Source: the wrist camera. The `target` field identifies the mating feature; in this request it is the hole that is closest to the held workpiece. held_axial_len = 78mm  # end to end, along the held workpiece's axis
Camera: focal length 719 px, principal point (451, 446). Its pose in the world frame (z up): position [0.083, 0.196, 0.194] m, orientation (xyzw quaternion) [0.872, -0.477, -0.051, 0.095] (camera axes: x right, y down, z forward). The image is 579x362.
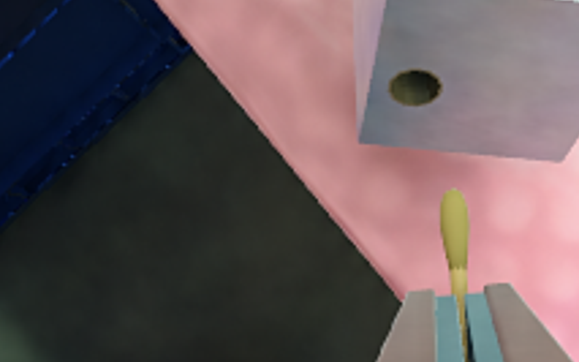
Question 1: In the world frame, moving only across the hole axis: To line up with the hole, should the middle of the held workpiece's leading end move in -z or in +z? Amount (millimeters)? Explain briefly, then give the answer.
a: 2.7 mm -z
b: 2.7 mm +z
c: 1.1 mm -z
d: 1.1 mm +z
Move right ≈ -5.2 mm, along [0.59, -0.81, -0.01]
Move away from the camera ≈ 3.0 mm, along [-0.33, -0.23, -0.92]
z: -5.2 × -0.01 + 3.0 × -0.92 = -2.7 mm
Answer: a
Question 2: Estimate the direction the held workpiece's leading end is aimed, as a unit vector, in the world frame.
[0.77, 0.57, -0.28]
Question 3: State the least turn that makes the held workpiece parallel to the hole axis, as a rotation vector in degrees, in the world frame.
[-4, 6, 0]
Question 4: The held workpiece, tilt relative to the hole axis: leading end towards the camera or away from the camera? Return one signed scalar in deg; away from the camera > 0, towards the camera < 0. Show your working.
Leading end at (452, 190)
20 mm back along its center line: (460, 311)
If it were straight, that would be at (459, 306)
The difference has a component of 6.0 px away from the camera
At about 2.43 px/mm, that's 6.0 / 2.43 = 2.5 mm
Its rear end leans asin(2.5 / 20) = 7° that way, so its leading end points towards the camera
Answer: -7
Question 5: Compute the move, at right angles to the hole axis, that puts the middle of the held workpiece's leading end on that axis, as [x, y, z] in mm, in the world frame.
[-4.0, 3.5, -2.7]
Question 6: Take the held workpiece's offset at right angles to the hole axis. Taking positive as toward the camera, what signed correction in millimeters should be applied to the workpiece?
-3.0 mm
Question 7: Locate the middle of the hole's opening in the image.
(415, 88)
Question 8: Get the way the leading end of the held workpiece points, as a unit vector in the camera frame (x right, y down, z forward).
[-0.07, -0.99, 0.07]
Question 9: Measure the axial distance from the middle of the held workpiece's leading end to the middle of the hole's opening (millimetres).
21.4 mm
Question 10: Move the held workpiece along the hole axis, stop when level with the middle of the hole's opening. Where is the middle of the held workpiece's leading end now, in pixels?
(444, 74)
